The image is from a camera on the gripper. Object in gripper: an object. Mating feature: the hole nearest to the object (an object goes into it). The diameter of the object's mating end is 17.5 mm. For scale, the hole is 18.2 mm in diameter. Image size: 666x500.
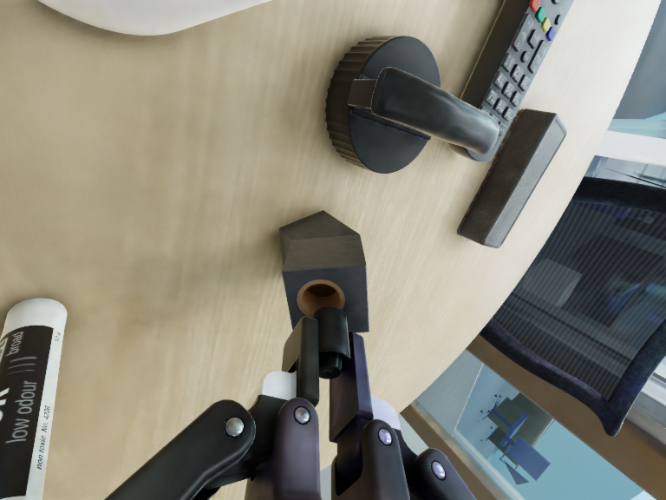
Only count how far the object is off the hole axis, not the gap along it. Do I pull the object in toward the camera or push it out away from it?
Pull it in toward the camera, 5.2 mm.

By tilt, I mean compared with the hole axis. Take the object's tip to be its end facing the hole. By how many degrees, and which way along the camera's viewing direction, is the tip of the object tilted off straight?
13° toward the camera

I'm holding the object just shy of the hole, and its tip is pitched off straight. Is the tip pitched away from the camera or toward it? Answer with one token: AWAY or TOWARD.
TOWARD

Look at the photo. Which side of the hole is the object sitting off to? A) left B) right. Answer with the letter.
B

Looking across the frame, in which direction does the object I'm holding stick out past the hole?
To the right.

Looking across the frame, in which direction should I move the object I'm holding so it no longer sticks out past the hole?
To the left.
